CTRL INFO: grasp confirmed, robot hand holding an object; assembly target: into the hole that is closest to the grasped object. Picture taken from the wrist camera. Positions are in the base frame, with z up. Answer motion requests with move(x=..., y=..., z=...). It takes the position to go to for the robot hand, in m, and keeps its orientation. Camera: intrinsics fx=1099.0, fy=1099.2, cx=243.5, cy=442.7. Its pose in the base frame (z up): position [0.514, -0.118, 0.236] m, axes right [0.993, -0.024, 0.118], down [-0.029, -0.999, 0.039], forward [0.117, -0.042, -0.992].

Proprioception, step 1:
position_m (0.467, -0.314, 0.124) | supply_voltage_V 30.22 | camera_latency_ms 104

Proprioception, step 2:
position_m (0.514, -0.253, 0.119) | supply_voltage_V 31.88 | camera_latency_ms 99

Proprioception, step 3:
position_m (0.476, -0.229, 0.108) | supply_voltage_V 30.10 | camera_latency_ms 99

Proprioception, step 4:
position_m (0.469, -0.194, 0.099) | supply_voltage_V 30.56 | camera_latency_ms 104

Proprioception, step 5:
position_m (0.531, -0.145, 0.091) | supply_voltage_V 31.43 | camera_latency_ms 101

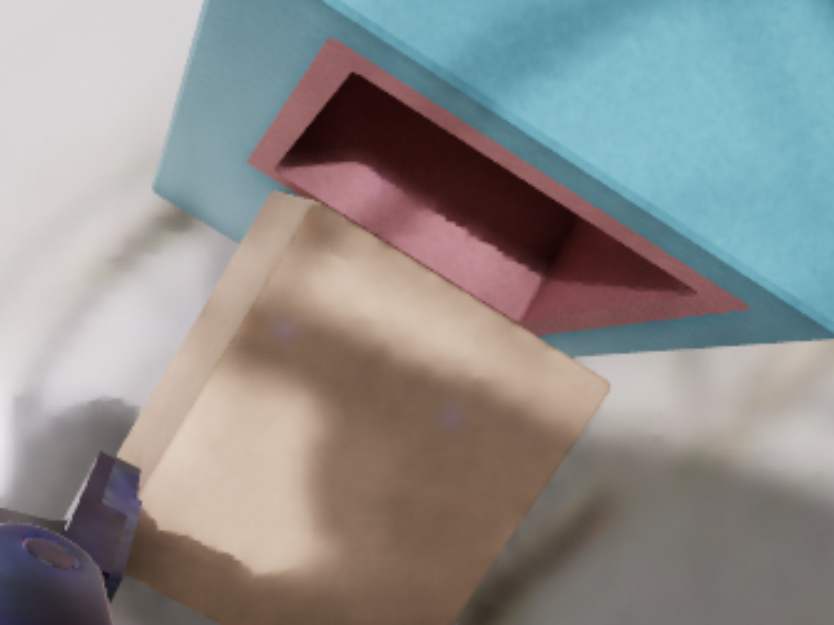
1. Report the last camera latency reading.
101 ms
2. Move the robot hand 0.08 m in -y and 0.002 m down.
move(x=0.531, y=-0.225, z=0.089)
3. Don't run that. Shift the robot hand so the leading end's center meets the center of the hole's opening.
move(x=0.532, y=-0.140, z=0.101)
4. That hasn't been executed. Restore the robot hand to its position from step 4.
move(x=0.469, y=-0.194, z=0.099)
